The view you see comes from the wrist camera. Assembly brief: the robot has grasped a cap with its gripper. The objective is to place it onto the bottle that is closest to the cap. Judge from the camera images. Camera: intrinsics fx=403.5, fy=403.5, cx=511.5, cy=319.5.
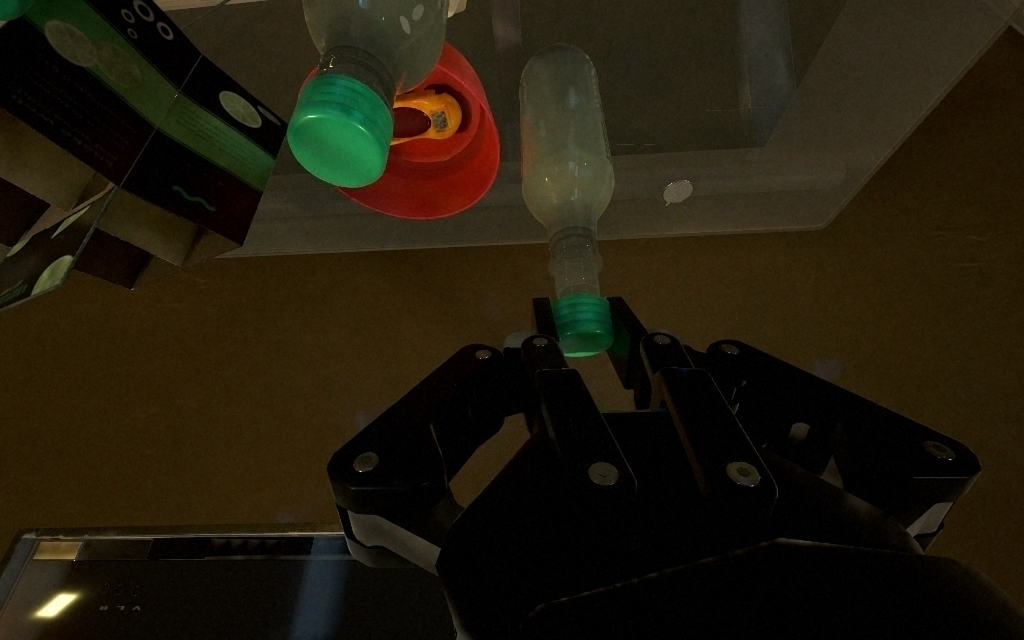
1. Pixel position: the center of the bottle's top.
(578, 294)
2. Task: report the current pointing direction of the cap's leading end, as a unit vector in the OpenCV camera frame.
[-0.03, -0.89, 0.45]
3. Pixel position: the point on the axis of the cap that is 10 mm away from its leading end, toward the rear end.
(580, 330)
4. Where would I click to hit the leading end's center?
(577, 308)
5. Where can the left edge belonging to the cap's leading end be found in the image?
(546, 311)
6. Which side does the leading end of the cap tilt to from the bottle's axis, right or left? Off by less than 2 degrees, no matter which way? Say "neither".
neither
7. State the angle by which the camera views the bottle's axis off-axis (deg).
58
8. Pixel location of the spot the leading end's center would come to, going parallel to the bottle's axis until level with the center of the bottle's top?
(575, 281)
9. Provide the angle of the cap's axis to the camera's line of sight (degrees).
62
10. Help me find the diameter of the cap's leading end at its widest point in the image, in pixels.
64
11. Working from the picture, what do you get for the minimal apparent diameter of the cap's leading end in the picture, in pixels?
29
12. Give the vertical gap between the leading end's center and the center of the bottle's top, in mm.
13.0
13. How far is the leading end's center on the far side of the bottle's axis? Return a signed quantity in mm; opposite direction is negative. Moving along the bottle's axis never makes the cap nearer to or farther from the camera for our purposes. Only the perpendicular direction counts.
-10.6
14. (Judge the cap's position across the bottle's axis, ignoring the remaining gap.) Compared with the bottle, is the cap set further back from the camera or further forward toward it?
Further forward
